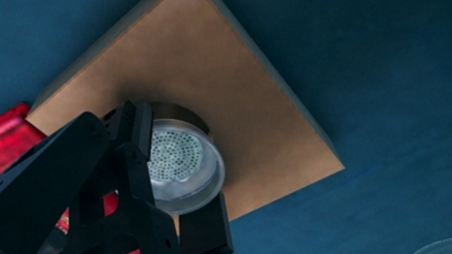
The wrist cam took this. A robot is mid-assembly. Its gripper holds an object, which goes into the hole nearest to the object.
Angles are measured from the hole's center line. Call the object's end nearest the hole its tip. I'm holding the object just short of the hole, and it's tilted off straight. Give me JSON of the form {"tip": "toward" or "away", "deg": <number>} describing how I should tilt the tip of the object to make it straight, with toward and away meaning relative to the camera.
{"tip": "toward", "deg": 4}
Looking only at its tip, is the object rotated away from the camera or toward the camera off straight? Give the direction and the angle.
Away from the camera, 4°
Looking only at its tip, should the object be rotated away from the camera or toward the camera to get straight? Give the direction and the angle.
Toward the camera, 4°
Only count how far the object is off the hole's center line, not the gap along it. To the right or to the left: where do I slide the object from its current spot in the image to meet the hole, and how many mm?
To the left, 4.3 mm
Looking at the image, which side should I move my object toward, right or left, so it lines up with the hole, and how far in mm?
Left, 4.3 mm
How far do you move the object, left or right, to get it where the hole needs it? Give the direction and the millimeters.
4.3 mm left
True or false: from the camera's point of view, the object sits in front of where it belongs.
False
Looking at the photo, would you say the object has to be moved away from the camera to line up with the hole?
No
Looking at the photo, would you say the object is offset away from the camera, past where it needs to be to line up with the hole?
Yes
